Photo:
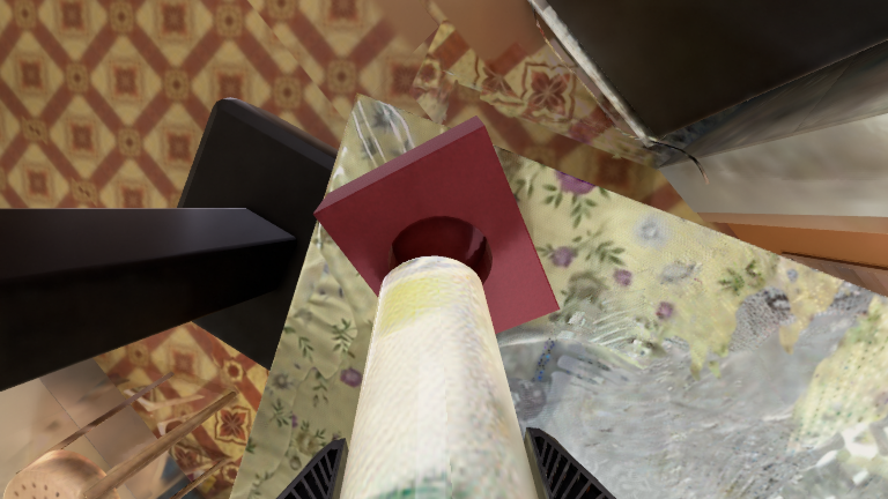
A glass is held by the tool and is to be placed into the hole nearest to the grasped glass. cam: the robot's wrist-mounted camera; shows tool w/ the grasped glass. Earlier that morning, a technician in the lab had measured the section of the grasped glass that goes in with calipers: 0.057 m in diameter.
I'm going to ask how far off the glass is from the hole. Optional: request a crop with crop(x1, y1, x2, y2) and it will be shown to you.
crop(160, 19, 640, 499)
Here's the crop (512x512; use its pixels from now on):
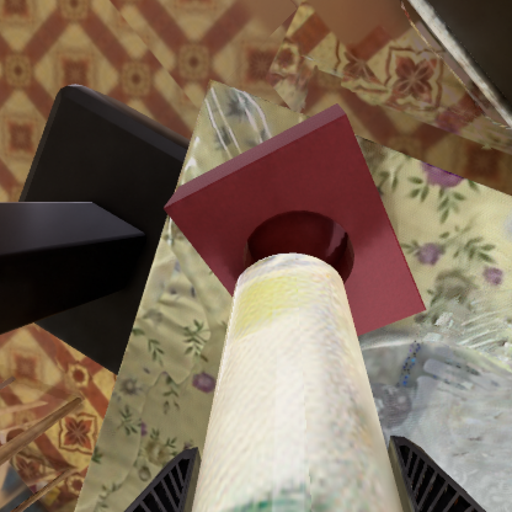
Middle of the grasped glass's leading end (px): (289, 290)
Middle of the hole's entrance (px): (299, 261)
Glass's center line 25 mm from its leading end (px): (291, 331)
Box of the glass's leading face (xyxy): [237, 251, 341, 321]
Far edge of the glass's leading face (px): (291, 322)
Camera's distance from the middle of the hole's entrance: 18.1 cm
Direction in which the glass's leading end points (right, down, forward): [-0.05, -0.65, 0.76]
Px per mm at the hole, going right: 1.9
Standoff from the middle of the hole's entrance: 0.0092 m
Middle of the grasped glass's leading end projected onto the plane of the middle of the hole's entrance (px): (289, 279)

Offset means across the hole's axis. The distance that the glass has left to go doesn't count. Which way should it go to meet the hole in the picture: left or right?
Right

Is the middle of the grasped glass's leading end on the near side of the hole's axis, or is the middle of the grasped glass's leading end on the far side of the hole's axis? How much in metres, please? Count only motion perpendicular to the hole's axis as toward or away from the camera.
Far side, 0.0116 m

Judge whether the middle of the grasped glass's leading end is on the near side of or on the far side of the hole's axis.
Far side

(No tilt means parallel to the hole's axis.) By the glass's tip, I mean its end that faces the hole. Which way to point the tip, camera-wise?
Away from the camera.

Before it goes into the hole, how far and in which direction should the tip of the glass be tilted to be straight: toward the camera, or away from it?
10° away from the camera
